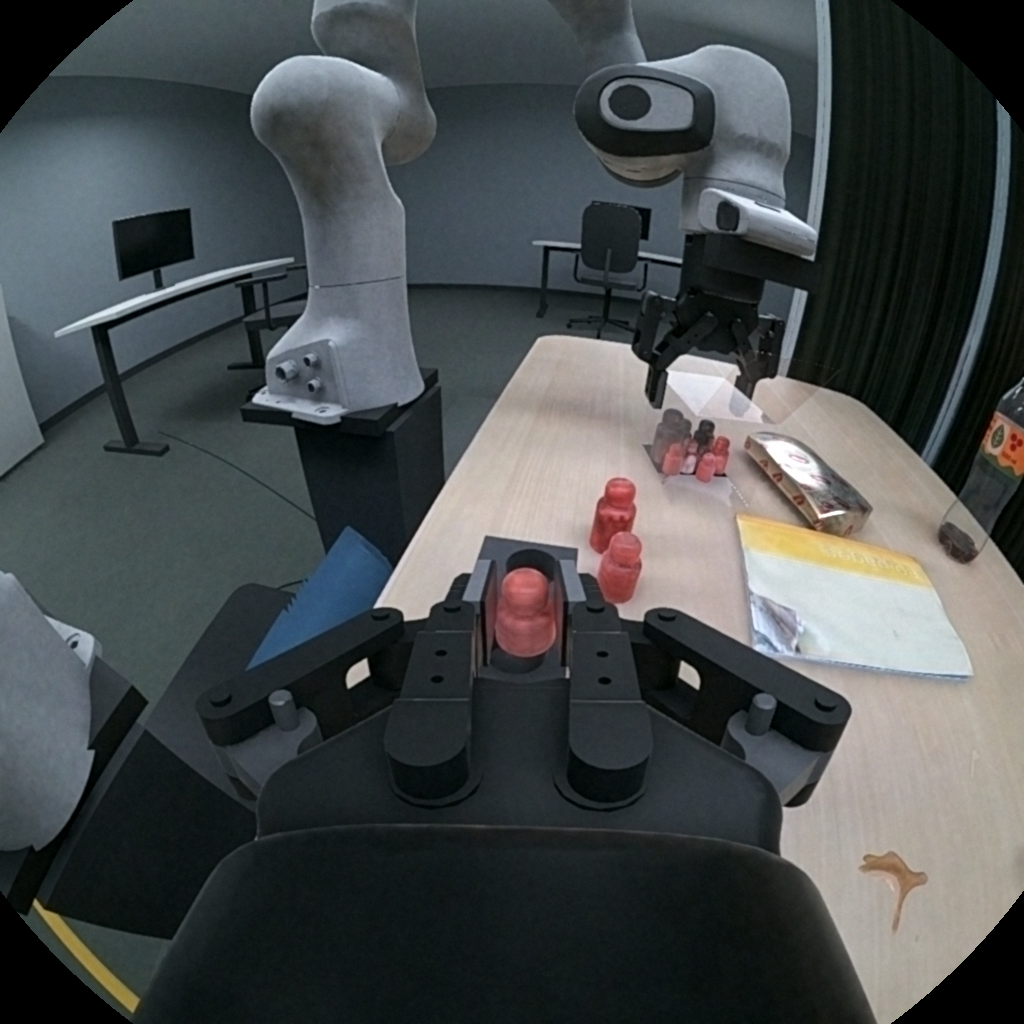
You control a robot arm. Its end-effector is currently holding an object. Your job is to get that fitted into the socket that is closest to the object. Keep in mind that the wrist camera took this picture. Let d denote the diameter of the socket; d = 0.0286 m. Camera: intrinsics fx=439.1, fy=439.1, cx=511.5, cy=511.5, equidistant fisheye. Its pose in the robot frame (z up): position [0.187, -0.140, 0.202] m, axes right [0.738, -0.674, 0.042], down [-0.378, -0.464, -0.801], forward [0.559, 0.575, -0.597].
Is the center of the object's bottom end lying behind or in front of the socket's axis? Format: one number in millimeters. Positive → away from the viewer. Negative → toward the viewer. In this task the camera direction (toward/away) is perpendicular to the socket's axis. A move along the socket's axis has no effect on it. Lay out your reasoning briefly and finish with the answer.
Leading end at [525, 634], socket at [515, 647]
Gap along the axis ≈ 23.4 mm
Pushed straight in, it lands at [521, 667]
Its miss has a component of 19.5 px toward the viewer
Scale that way ≈ 1.86 px/mm
Offset = 19.5 / 1.86 = 10.5 mm
So: -10.5
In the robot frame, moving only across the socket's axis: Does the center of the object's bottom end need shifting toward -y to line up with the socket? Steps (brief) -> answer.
Move to the right ≈ -3.5 mm, along [0.68, -0.74, 0.00]
Move away from the viewer ≈ 10.5 mm, along [0.74, 0.68, 0.00]
y: -3.5 × -0.74 + 10.5 × 0.68 = 9.7 mm
So: No
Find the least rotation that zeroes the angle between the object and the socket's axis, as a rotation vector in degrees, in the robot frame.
[6, 0, 0]
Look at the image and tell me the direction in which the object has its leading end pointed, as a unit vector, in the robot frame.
[0.00, -0.10, -1.00]
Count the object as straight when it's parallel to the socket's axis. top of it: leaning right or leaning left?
left
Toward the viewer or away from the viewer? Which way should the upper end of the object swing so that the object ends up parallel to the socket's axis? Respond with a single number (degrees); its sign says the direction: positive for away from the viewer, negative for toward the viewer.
-4
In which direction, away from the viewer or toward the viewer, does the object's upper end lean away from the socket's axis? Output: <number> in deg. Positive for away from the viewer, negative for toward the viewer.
+4
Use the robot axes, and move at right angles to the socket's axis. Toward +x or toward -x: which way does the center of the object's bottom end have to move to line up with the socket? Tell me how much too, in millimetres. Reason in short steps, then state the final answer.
Move to the right ≈ -3.5 mm, along [0.68, -0.74, 0.00]
Move away from the viewer ≈ 10.5 mm, along [0.74, 0.68, 0.00]
x: -3.5 × 0.68 + 10.5 × 0.74 = 5.4 mm
So: 5.4 mm +x
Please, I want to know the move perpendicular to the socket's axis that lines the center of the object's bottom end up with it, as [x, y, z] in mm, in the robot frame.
[5.4, 9.6, 0.0]
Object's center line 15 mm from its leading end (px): [525, 607]
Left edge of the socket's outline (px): [483, 644]
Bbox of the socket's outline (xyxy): [483, 622, 547, 674]
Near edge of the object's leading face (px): [523, 657]
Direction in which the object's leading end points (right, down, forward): [0.02, 0.84, 0.54]
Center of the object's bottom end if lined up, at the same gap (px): [518, 613]
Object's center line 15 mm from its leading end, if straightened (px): [528, 610]
